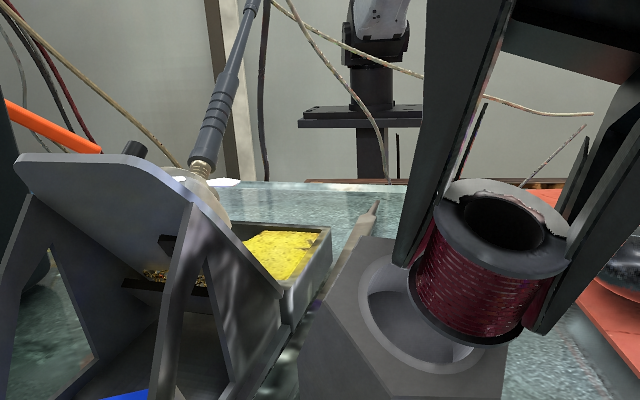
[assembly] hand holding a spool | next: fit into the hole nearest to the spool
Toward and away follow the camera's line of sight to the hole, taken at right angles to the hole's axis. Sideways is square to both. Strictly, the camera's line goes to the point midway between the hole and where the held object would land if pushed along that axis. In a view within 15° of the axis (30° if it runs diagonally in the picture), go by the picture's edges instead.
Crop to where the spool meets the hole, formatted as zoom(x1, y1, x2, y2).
zoom(260, 70, 590, 400)
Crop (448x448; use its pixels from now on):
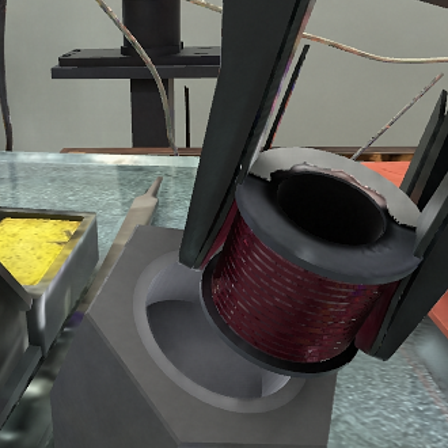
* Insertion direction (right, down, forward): [-0.24, 0.70, 0.67]
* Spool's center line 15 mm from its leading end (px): (306, 252)
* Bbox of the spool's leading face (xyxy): [199, 247, 360, 378]
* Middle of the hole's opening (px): (221, 322)
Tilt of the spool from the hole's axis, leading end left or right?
Right
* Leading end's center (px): (278, 306)
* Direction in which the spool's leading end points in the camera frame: [-0.12, 0.76, 0.63]
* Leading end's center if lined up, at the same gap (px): (241, 295)
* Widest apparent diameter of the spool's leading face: 172 px
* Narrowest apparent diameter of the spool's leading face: 114 px
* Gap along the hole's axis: 9.4 mm
